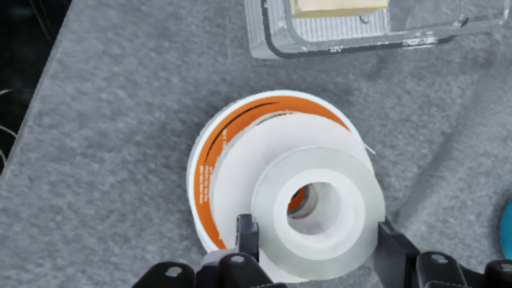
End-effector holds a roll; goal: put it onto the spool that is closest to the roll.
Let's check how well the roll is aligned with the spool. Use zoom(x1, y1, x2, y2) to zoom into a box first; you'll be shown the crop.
zoom(150, 18, 420, 288)
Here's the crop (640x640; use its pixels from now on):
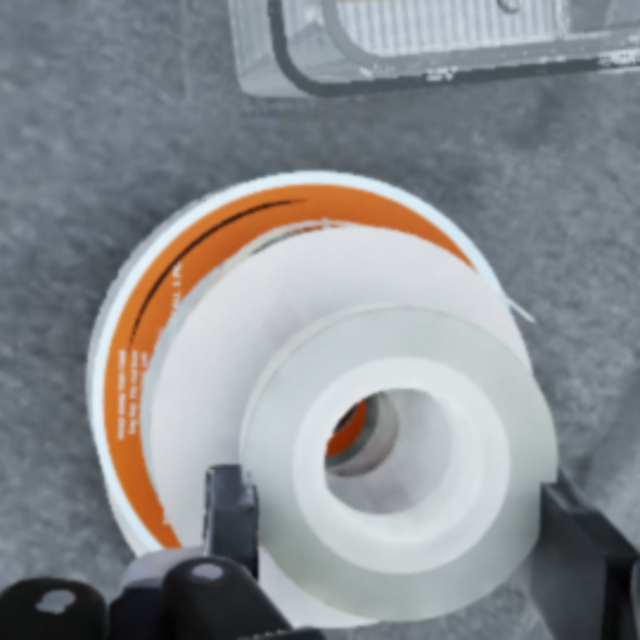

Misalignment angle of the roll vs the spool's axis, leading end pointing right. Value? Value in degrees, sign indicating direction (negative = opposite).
11

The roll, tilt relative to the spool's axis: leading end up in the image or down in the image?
Down

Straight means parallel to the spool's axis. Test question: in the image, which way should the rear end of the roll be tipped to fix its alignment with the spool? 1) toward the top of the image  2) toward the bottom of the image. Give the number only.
2
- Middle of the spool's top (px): [353, 429]
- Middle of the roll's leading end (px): [381, 446]
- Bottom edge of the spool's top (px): [351, 627]
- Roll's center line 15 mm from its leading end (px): [396, 462]
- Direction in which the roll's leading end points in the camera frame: [-0.03, -0.02, 1.00]
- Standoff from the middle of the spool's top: 14.0 mm
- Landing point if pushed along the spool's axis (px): [355, 430]
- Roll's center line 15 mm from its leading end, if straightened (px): [413, 466]
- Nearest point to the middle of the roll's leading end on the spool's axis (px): [378, 445]
